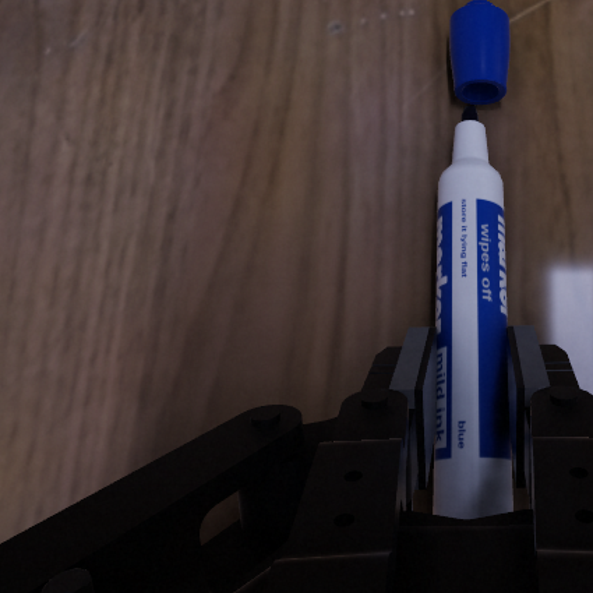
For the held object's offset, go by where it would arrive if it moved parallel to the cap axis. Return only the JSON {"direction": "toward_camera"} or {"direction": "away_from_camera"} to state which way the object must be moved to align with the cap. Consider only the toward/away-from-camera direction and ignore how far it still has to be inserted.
{"direction": "toward_camera"}
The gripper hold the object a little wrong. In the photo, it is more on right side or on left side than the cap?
Left side
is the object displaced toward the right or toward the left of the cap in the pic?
toward the left
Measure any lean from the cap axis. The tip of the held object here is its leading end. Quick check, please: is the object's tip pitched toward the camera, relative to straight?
No
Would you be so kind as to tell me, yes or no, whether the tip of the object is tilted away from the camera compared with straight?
Yes
